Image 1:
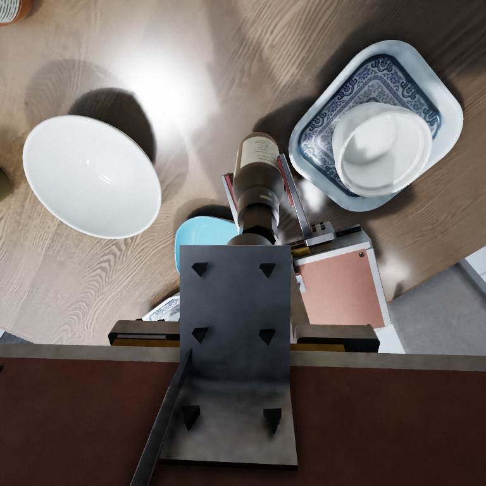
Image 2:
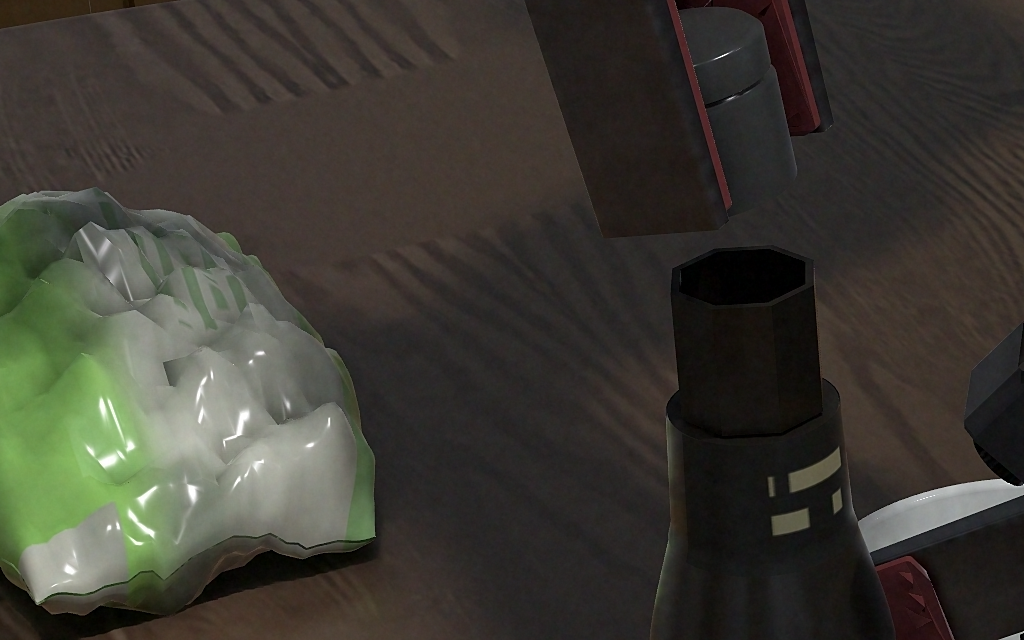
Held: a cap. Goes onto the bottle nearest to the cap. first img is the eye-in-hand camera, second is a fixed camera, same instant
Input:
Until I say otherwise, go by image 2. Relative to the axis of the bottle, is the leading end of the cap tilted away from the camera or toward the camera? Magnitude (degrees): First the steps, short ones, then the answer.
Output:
If it were straight, the cap would be seen about 66° from end-on
It's seen about 70° from end-on
Its tail end leans 70 - 66 = 4° away from the camera, so its leading end points toward the camera
So: toward, 4°

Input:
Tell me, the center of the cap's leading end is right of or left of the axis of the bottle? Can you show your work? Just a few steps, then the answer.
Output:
Leading end at [704, 189], bottle at [742, 276]
Gap along the axis ≈ 18.2 mm
Pushed straight on, it lands at [713, 287]
Its miss has a component of 29.5 px left
Scale that way ≈ 5.97 px/mm
Offset = 29.5 / 5.97 = 4.9 mm
So: left

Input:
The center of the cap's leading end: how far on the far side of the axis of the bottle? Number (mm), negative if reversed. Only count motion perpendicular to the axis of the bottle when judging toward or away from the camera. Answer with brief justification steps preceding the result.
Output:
Image 2: leading end at [704, 189], bottle at [742, 276]
Image 1: leading end at [249, 256], bottle at [258, 241]
Let g be the gap along the axis, d the offset away from image 2's camera, and s the offset to the right in image 2
s ≈ -4.9 mm
In image 2 it looks 14.9 mm out along the axis: 0.91 g + 0.42 d = 14.9
In image 1 it looks -5.5 mm across the axis (right is positive): 0.88 d + 0.47 s = -5.5
Solving: g = 18.1 mm, d = -3.6 mm
So: -3.6

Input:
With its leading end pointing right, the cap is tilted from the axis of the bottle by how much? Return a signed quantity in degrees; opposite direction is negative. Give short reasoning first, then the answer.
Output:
Leading end at [704, 189]
10 mm back along its center line: [692, 133]
If it were straight, that would be at [700, 133]
The difference has a component of 7.6 px left
At about 6.08 px/mm, that's 7.6 / 6.08 = 1.2 mm
Its tail end leans asin(1.2 / 10) = 7° that way, so its leading end points right
So: 7
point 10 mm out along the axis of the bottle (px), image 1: [258, 251]
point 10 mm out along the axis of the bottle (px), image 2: [737, 222]
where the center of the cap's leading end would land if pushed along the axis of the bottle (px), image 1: [249, 238]

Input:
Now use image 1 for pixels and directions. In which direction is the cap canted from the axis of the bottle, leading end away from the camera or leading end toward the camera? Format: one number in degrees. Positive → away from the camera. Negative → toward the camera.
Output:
8
